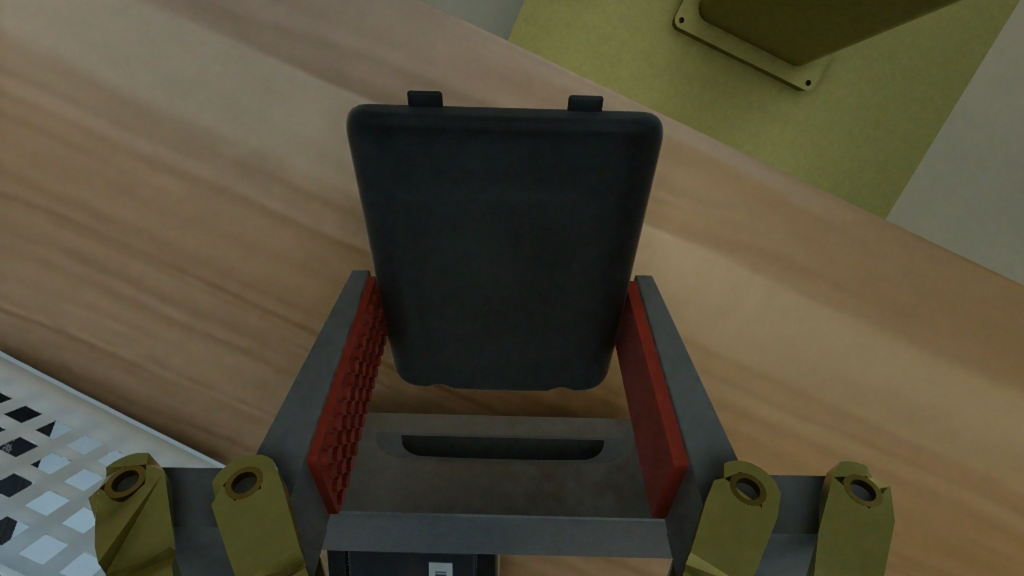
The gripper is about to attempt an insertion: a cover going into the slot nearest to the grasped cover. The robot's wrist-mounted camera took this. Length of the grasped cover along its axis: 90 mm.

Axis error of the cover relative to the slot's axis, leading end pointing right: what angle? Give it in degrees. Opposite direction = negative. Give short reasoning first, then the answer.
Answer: Leading end at (501, 385)
50 mm back along its center line: (502, 259)
If it were straight, that would be at (502, 252)
The difference has a component of 0.1 px right
At about 4.03 px/mm, that's 0.1 / 4.03 = 0.0 mm
Its rear end leans asin(0.0 / 50) = 0° that way
=> 0
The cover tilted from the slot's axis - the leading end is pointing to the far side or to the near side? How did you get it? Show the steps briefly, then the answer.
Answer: Leading end at (501, 385)
50 mm back along its center line: (502, 259)
If it were straight, that would be at (502, 252)
The difference has a component of 6.5 px to the near side
At about 2.33 px/mm, that's 6.5 / 2.33 = 2.8 mm
Its rear end leans asin(2.8 / 50) = 3° that way, so its leading end points to the far side
=> Far side
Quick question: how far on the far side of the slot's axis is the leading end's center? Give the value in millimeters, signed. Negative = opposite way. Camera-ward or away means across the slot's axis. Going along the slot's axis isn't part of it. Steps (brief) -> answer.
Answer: Leading end at (501, 385), slot at (502, 448)
Gap along the axis ≈ 21.7 mm
Pushed straight in, it lands at (500, 427)
Its miss has a component of 20.3 px to the far side
Scale that way ≈ 2.58 px/mm
Offset = 20.3 / 2.58 = 7.9 mm
=> 7.9
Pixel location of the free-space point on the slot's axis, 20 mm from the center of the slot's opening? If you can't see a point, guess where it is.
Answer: (503, 409)
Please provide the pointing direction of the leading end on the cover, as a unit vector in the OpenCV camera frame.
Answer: [-0.02, 0.74, 0.67]
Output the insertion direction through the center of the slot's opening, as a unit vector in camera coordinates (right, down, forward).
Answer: [-0.02, 0.78, 0.63]
